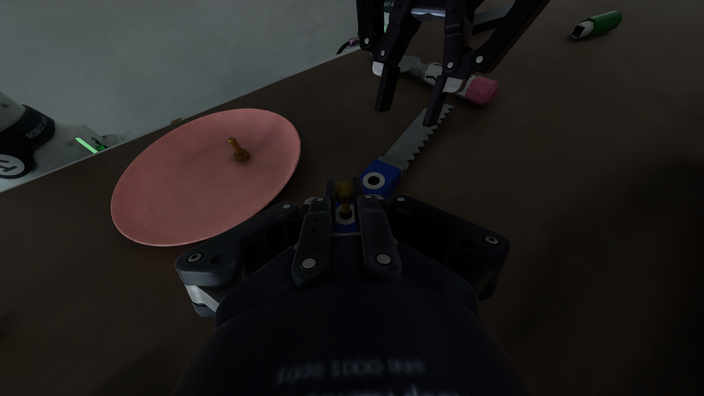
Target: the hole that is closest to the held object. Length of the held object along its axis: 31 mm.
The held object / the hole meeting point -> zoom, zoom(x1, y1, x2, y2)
zoom(300, 130, 400, 230)
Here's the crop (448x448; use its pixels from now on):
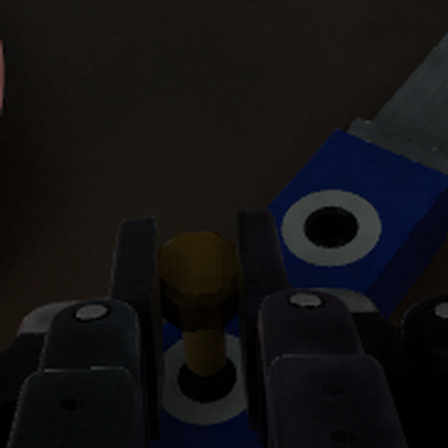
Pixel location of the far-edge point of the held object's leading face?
(202,347)
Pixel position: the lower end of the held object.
(206,363)
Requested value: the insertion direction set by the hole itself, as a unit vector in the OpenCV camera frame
[0.10, 0.58, 0.81]
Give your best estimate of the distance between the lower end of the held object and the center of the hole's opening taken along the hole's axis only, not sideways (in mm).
2.0 mm
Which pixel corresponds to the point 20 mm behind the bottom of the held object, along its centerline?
(201,300)
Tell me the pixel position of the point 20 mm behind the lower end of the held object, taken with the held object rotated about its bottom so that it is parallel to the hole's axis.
(192,303)
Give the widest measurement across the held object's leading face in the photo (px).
39 px
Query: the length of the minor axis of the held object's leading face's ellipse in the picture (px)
32 px
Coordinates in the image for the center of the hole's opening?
(207,376)
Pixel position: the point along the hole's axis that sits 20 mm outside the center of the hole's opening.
(193,318)
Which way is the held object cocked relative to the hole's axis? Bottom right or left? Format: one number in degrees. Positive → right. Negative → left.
-5
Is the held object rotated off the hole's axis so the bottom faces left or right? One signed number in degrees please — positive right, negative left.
-5
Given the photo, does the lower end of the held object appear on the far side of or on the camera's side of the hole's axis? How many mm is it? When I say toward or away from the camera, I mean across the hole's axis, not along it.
far side, 1.7 mm
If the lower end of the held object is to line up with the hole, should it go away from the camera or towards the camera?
towards
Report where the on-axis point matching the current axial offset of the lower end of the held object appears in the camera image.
(205,371)
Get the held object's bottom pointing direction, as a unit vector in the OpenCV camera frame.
[0.02, 0.60, 0.80]
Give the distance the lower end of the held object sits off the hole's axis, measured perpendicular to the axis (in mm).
1.8 mm
